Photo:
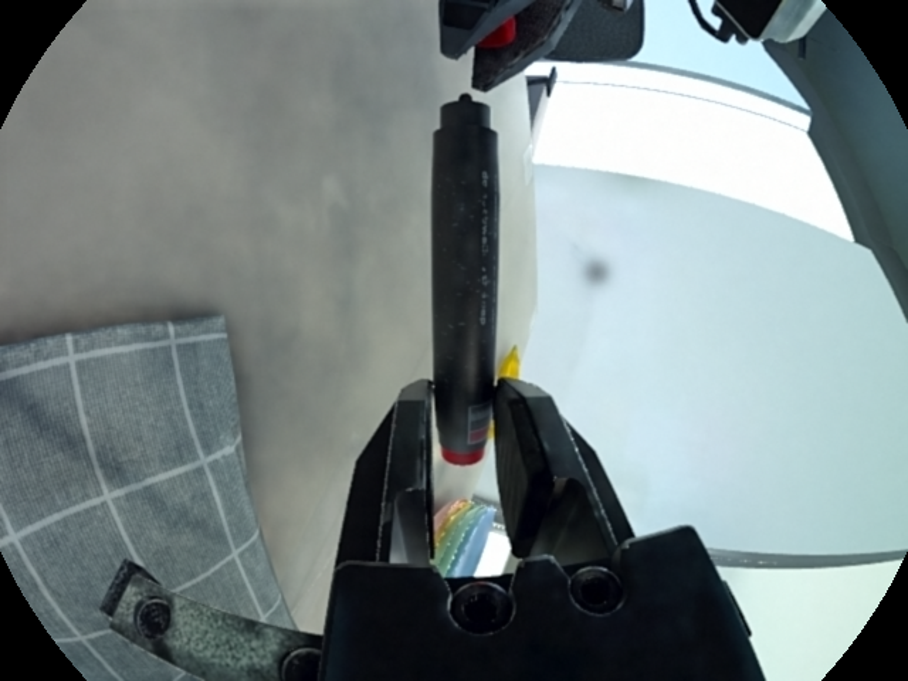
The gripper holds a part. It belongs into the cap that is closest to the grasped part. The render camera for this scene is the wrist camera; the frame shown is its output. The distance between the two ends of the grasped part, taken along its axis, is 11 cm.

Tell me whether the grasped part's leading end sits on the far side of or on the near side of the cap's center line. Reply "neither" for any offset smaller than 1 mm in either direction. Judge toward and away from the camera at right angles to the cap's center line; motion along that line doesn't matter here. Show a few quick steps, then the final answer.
Leading end at [465, 93], cap at [483, 33]
Gap along the axis ≈ 24.2 mm
Pushed straight in, it lands at [472, 26]
Its miss has a component of 5.5 px to the near side
Scale that way ≈ 1.67 px/mm
Offset = 5.5 / 1.67 = 3.3 mm
So: near side

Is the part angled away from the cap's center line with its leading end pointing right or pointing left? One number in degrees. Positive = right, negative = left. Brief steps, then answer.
Leading end at [465, 93]
50 mm back along its center line: [465, 267]
If it were straight, that would be at [448, 266]
The difference has a component of 16.5 px right
At about 3.68 px/mm, that's 16.5 / 3.68 = 4.5 mm
Its tail end leans asin(4.5 / 50) = 5° that way, so its leading end points left
So: -5
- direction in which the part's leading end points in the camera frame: [0.00, -0.96, -0.29]
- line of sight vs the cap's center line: 56°
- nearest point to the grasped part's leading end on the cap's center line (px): [477, 98]
